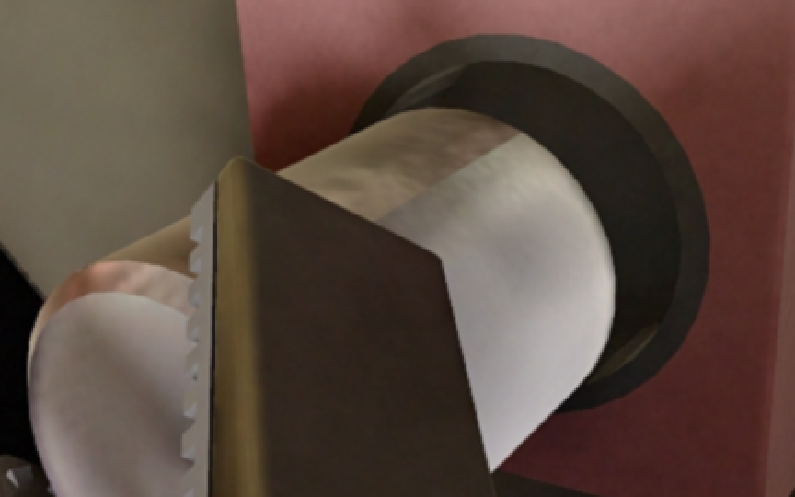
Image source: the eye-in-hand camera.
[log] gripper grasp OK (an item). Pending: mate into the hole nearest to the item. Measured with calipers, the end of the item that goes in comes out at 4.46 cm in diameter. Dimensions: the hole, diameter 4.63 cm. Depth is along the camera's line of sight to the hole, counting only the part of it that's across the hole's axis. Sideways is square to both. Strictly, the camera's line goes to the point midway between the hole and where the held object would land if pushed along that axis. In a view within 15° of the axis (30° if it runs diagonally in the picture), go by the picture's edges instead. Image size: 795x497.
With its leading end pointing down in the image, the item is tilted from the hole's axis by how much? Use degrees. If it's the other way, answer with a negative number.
0

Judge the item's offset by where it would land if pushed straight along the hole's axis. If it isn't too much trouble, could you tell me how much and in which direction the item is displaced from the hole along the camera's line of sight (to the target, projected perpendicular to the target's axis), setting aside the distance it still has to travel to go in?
5.7 mm away from the camera

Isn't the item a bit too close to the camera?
No

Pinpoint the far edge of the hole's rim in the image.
(392, 312)

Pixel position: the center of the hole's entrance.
(503, 234)

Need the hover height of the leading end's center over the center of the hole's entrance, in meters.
0.0049 m

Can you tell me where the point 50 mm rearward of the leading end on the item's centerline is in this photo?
(225, 431)

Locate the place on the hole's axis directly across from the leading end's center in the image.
(485, 246)

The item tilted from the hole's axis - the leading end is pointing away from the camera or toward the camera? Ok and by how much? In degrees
0 degrees

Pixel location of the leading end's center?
(456, 267)

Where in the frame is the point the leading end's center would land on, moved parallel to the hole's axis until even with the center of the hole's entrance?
(474, 255)
